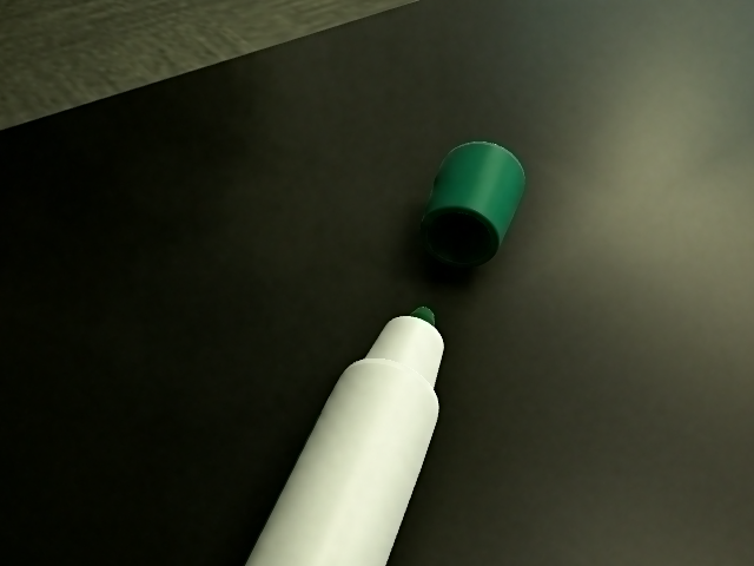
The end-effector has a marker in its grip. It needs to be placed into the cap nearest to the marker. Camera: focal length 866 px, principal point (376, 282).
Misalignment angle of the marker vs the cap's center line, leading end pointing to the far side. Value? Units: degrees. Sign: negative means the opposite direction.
+2

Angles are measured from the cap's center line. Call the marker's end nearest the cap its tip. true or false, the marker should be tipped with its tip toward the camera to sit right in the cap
true

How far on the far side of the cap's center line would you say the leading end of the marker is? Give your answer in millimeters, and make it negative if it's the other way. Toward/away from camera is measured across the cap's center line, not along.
-1.5

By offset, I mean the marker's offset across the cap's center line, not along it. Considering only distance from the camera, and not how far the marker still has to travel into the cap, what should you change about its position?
Move it farther from the camera

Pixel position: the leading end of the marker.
(425, 313)

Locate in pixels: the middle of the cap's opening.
(458, 238)

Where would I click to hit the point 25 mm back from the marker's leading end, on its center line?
(381, 413)

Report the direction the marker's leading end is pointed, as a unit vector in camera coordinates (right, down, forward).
[0.32, -0.62, 0.72]

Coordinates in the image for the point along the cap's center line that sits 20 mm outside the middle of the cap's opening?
(431, 304)

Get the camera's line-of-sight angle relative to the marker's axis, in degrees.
45°

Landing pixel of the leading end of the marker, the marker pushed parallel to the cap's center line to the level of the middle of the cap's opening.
(458, 232)
